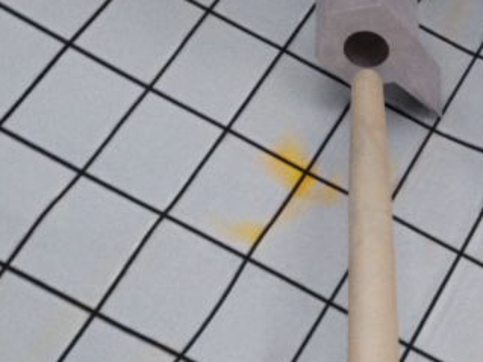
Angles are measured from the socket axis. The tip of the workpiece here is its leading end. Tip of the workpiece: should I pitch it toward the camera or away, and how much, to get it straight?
Toward, 13.6°

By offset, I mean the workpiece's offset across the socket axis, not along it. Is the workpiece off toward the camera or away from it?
away

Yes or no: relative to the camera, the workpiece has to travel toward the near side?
Yes
